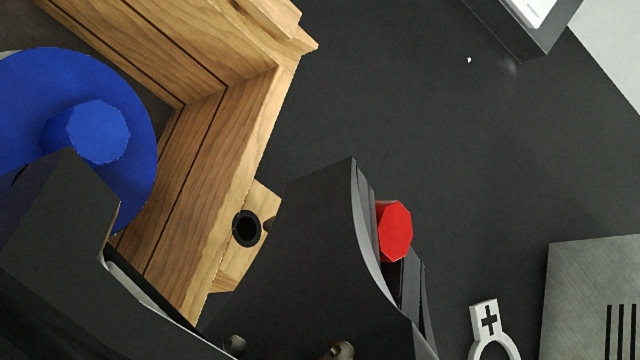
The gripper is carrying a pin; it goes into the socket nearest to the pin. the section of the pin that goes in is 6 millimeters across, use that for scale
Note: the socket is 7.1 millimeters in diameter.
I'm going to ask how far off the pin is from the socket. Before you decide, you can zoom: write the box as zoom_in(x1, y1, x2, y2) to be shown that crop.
zoom_in(230, 190, 330, 290)
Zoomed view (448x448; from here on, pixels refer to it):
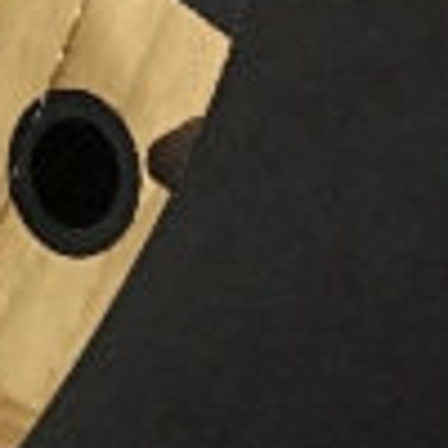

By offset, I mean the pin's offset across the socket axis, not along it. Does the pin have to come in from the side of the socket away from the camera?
Yes

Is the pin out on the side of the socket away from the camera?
Yes

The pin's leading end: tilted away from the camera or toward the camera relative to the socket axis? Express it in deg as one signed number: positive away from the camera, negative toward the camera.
-2

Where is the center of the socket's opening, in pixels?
(75, 172)

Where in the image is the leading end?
(159, 160)

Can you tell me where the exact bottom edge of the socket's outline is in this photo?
(85, 229)

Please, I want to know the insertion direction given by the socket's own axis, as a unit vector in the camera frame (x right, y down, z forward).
[-0.70, 0.16, 0.70]

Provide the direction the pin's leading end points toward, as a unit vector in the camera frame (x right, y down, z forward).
[-0.75, 0.01, 0.67]

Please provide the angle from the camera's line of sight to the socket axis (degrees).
39 degrees

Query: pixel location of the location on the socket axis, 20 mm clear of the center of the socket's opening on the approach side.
(285, 134)

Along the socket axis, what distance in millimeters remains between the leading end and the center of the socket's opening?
3.4 mm

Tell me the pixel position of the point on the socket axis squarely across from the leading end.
(109, 166)

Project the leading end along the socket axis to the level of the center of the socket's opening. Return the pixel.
(125, 166)
